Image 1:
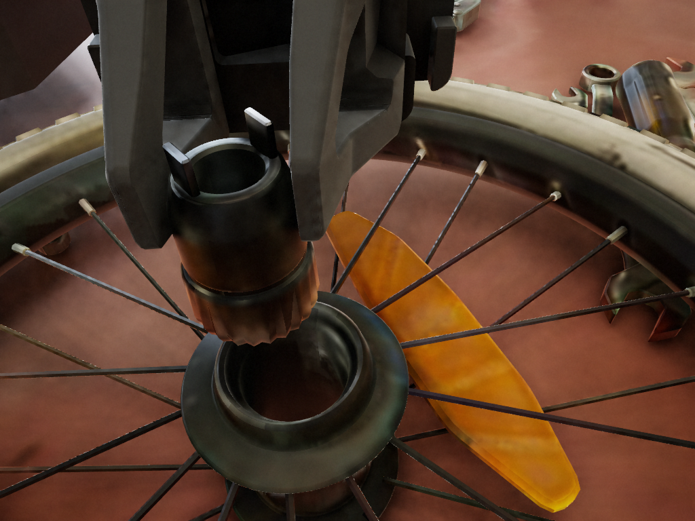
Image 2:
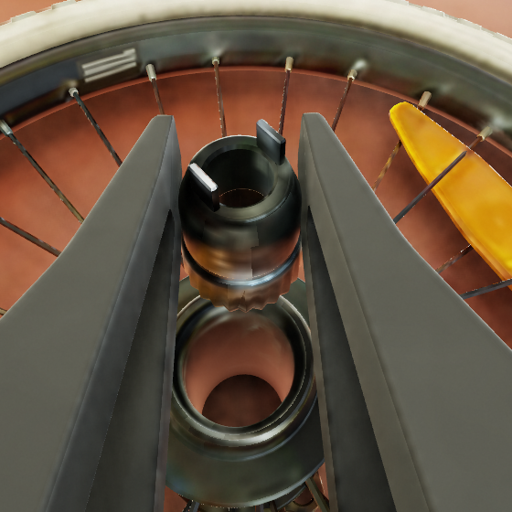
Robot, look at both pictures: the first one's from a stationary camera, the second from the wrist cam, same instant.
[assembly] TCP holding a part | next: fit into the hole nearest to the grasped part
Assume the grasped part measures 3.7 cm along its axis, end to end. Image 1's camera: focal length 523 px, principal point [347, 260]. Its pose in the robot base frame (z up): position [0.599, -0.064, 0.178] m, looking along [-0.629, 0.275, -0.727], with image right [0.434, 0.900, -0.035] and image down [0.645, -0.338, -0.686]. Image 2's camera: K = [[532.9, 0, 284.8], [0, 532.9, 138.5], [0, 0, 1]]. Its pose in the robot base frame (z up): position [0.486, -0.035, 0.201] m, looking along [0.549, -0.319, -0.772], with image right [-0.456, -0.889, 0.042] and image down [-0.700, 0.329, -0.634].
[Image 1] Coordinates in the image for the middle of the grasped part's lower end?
[258, 300]
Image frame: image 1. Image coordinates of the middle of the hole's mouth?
[291, 357]
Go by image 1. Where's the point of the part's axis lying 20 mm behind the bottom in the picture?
[240, 222]
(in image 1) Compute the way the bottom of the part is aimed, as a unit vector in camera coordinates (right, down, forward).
[0.03, 0.69, 0.72]
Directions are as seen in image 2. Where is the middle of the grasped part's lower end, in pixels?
[243, 261]
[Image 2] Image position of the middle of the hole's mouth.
[237, 356]
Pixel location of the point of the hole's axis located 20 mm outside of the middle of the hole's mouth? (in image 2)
[235, 327]
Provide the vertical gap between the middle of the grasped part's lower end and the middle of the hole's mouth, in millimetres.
33 mm
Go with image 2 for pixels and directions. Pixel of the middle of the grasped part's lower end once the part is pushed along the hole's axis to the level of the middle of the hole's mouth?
[246, 321]
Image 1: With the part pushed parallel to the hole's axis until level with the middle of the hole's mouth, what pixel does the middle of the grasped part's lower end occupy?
[280, 388]
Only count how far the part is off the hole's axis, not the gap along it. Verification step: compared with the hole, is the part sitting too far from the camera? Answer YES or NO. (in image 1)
NO
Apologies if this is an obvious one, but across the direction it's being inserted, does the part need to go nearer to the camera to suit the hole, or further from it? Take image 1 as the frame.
further
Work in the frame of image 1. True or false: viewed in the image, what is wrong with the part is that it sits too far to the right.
False
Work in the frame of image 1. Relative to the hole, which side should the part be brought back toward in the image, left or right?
Right
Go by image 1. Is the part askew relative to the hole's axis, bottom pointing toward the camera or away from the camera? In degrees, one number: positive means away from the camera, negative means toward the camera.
0
